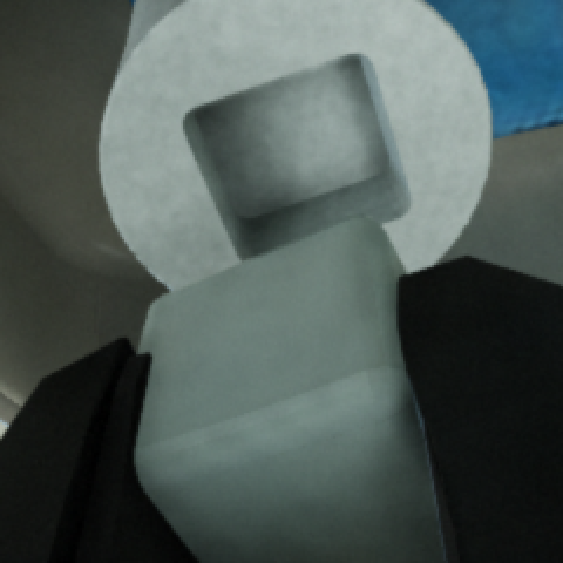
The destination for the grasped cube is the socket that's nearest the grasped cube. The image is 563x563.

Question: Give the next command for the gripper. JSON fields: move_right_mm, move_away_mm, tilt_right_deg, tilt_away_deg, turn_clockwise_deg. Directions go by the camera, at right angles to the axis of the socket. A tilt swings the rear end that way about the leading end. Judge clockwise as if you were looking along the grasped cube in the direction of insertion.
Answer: {"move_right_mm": 4.2, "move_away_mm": -1.3, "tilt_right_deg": 6, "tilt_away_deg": 2, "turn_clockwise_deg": 9}

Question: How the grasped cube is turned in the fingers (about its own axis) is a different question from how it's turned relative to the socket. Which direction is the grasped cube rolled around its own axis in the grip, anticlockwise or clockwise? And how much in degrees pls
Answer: Anticlockwise, 7.6°
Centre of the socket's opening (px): [302, 166]
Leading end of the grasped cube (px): [309, 340]
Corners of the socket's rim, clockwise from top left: [176, 114], [368, 47], [415, 212], [244, 271]
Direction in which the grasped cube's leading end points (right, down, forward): [-0.01, -0.39, 0.92]
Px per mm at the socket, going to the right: 7.1
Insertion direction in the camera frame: [-0.13, -0.40, 0.91]
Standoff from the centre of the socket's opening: 35 mm
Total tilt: 6.7°
